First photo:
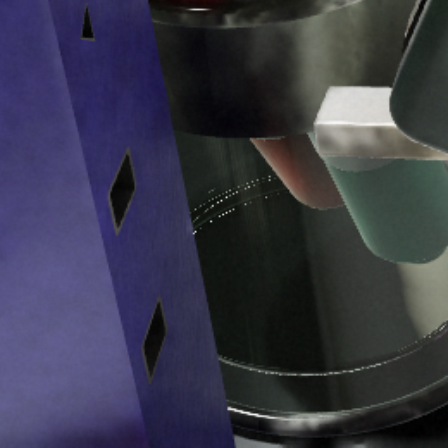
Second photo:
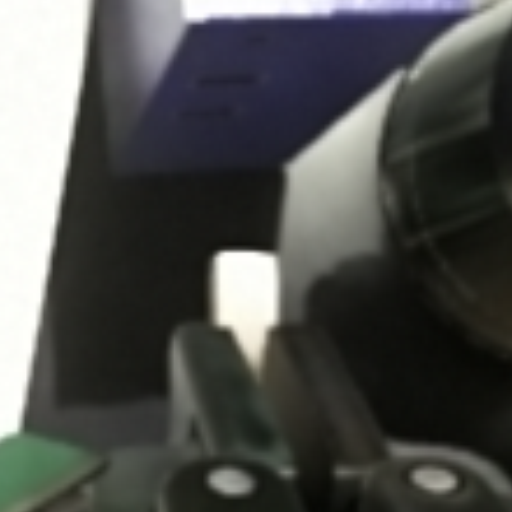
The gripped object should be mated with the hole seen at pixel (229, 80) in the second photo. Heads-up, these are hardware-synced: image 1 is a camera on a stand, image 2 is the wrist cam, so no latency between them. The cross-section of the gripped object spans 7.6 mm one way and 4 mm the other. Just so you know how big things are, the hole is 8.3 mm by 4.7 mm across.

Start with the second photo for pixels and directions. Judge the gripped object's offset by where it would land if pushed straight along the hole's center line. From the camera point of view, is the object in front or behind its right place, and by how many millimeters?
In front, 9.4 mm
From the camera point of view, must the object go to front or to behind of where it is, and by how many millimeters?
To behind, 9.4 mm
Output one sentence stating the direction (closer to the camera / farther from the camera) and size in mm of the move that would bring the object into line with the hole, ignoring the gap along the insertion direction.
Move it 9.4 mm farther from the camera.
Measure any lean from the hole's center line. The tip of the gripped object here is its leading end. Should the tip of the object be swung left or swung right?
It should be swung left.
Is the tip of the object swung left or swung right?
It's swung right.
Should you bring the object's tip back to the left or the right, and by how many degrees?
The left, 5°
